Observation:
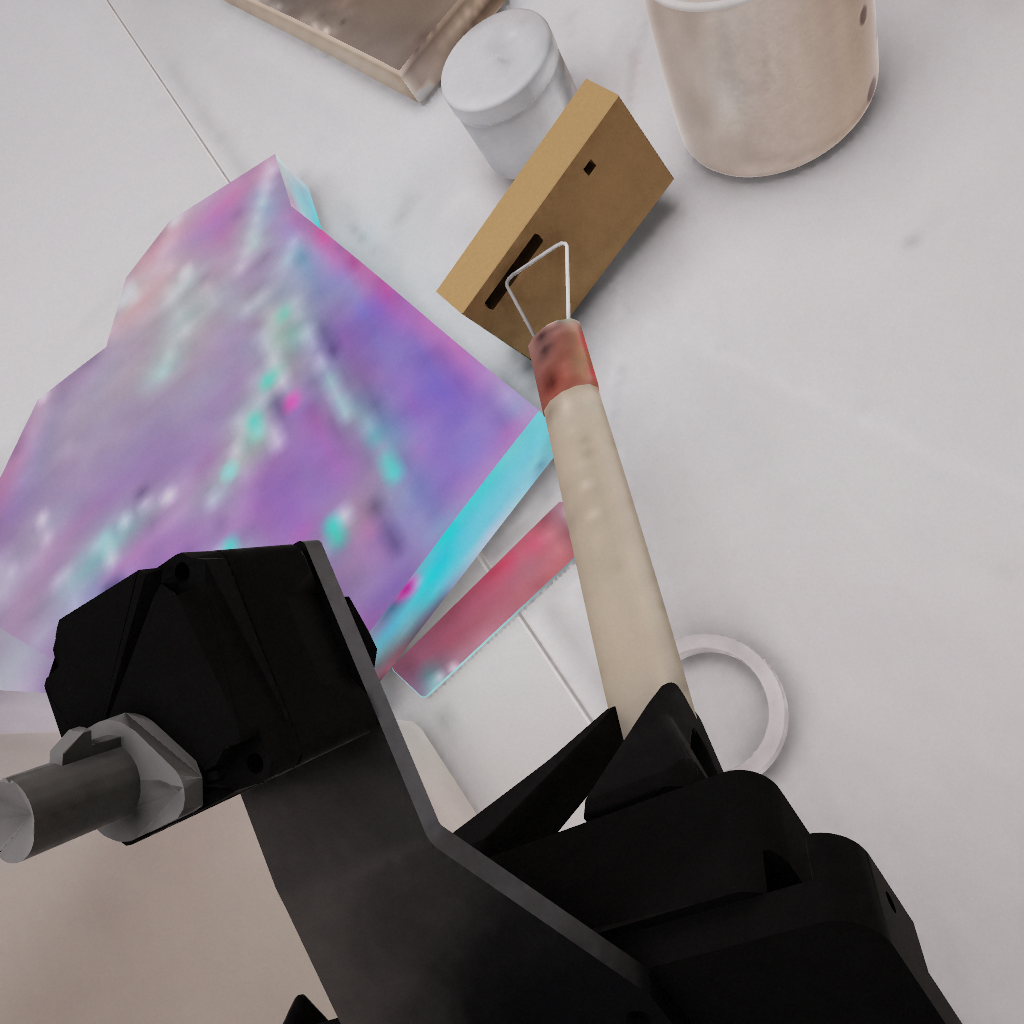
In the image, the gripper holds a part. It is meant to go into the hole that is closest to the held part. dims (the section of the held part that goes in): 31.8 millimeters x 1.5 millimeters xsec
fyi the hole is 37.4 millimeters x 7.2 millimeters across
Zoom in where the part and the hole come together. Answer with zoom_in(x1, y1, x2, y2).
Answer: zoom_in(360, 90, 760, 490)
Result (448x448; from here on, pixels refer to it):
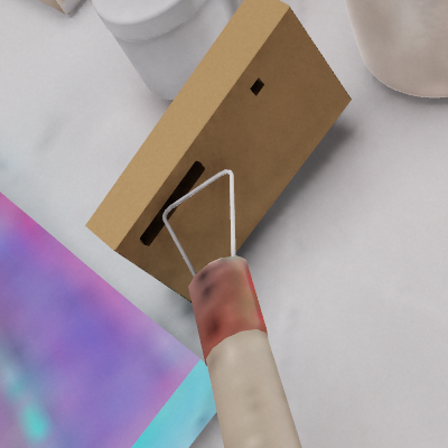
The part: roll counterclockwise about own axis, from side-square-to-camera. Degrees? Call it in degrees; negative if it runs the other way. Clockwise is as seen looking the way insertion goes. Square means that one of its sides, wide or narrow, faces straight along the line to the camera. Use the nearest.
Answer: 20
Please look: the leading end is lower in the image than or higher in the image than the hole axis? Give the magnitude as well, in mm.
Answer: higher, 10 mm
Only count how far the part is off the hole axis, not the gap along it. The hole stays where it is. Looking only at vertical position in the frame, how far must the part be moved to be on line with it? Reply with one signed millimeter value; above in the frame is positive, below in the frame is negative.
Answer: -10 mm
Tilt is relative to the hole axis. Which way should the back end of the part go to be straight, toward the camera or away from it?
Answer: Away from the camera, by 20°.
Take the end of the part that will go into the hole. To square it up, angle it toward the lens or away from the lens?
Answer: Toward the lens
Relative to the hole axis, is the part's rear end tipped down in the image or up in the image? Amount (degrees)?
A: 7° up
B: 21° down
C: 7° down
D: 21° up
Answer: B
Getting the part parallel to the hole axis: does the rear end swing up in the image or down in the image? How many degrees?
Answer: up, 21°
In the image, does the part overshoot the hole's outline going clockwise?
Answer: Yes.
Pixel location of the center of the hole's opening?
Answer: [172, 204]
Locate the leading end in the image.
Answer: [195, 189]
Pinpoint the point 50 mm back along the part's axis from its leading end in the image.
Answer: [216, 272]
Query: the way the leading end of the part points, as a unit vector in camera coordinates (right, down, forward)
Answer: [-0.13, -0.77, 0.62]
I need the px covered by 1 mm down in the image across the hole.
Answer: 2.7
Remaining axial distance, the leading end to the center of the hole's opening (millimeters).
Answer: 6 mm
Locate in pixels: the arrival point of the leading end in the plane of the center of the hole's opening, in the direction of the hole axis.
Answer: [185, 181]
